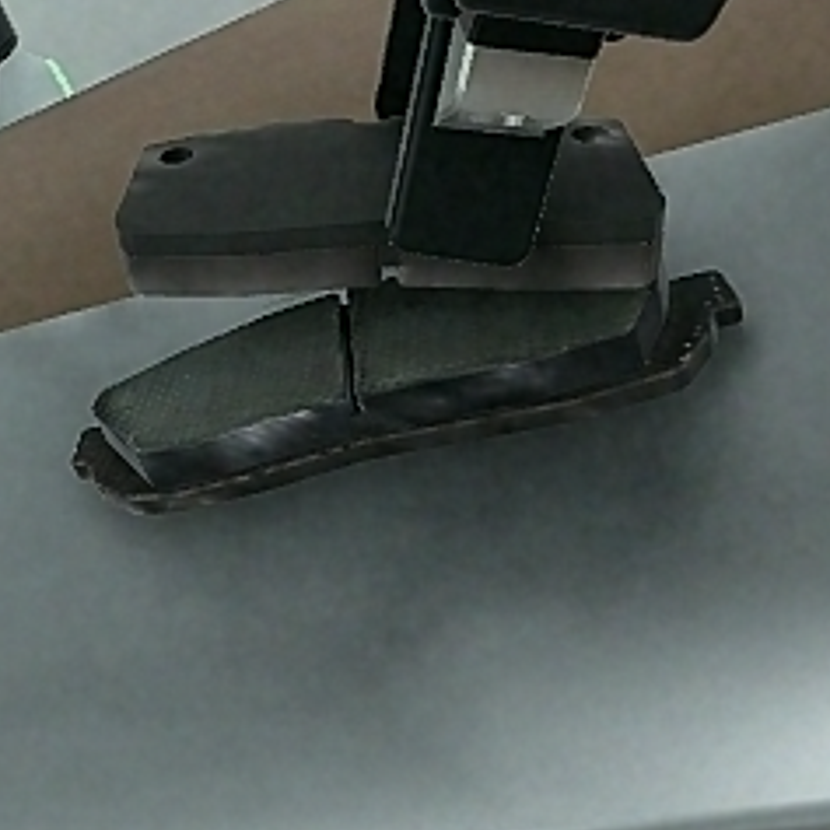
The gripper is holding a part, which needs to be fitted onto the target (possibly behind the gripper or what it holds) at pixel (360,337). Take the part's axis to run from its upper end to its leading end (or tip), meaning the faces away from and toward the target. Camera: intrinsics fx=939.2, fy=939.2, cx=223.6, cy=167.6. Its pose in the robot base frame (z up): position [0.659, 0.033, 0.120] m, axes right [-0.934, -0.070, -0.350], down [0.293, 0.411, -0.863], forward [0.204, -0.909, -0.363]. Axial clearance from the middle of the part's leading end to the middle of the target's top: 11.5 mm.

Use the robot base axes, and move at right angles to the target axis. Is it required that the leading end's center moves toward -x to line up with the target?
No

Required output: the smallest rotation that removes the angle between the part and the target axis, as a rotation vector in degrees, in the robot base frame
[3, 13, 0]

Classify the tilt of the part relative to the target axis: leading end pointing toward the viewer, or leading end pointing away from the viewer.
Away

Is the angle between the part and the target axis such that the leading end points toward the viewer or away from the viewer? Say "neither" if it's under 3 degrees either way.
Away

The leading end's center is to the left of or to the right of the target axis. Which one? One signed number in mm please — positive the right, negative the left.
8.0

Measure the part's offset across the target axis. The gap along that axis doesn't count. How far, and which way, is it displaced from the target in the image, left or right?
8.0 mm right

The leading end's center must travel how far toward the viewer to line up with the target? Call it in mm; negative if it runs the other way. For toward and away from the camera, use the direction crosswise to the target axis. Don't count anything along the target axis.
5.7

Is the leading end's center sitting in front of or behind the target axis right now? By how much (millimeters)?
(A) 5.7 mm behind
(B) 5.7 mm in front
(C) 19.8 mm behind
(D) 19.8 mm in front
A

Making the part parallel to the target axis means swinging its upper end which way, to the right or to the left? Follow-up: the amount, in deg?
Left, 13 degrees

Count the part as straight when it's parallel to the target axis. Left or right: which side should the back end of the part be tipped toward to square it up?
Left

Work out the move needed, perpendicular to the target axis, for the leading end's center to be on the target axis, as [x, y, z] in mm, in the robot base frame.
[7.3, 6.6, 0.0]
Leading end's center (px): (379, 251)
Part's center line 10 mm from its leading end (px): (376, 202)
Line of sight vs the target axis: 56 degrees
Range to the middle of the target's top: 16.8 cm
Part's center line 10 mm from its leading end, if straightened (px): (362, 203)
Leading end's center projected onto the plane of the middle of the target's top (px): (397, 305)
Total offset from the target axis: 9.8 mm
